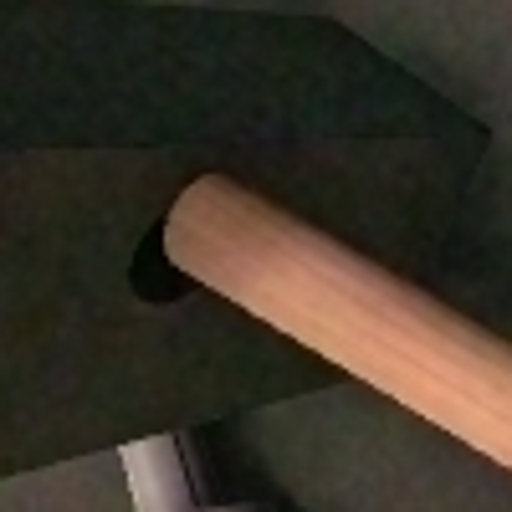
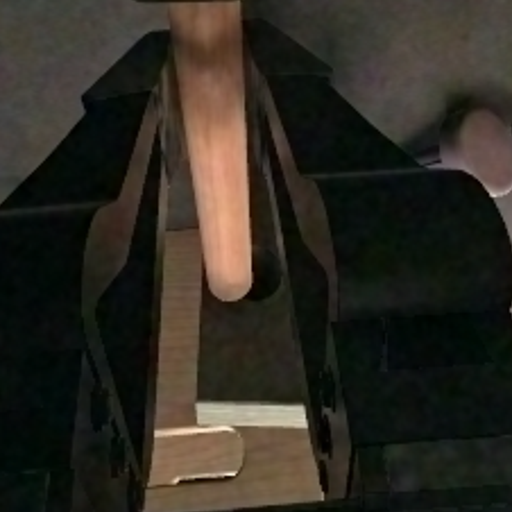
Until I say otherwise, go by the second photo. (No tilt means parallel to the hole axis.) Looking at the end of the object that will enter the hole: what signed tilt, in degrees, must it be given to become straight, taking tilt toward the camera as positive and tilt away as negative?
-6°
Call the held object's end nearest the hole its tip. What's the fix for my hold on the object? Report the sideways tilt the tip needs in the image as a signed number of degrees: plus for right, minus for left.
-5°
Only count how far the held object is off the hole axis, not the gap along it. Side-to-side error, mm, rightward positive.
-7.3 mm
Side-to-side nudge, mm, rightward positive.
7.3 mm
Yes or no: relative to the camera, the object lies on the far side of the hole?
No
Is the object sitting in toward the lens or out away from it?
in
